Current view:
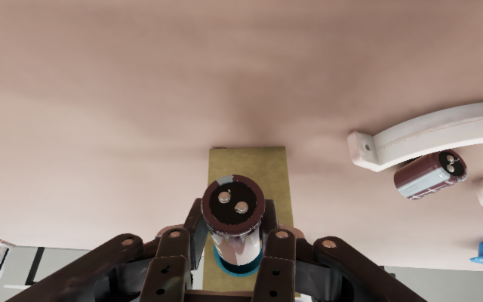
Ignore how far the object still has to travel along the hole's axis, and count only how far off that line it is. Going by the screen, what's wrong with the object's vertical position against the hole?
It's high

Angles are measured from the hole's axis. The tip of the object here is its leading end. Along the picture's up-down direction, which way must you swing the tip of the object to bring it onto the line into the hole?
Upward
